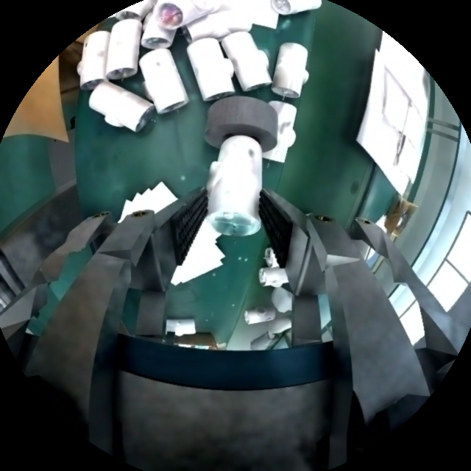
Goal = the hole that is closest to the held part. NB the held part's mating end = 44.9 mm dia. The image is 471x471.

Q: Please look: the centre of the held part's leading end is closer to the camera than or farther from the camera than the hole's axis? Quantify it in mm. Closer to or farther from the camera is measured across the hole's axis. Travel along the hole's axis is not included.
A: Unclear from this view: probably between 14.0 mm closer and 2.0 mm closer. I'd look again from closer, or from another side.
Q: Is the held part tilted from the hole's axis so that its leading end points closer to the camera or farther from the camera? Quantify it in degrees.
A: farther, 29 deg
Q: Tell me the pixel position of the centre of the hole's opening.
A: [240, 141]
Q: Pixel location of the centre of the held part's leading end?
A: [241, 150]
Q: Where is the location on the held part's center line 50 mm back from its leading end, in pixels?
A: [237, 184]
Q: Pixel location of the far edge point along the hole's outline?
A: [240, 148]
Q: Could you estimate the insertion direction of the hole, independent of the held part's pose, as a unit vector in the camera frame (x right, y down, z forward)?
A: [0.10, -0.99, -0.11]
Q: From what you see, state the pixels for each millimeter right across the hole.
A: 0.9
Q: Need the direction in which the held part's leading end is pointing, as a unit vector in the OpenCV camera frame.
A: [0.10, -0.92, 0.38]
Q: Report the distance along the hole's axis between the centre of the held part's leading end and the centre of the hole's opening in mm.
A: 14.5 mm
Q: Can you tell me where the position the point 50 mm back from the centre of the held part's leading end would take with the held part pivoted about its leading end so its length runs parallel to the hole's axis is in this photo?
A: [237, 194]
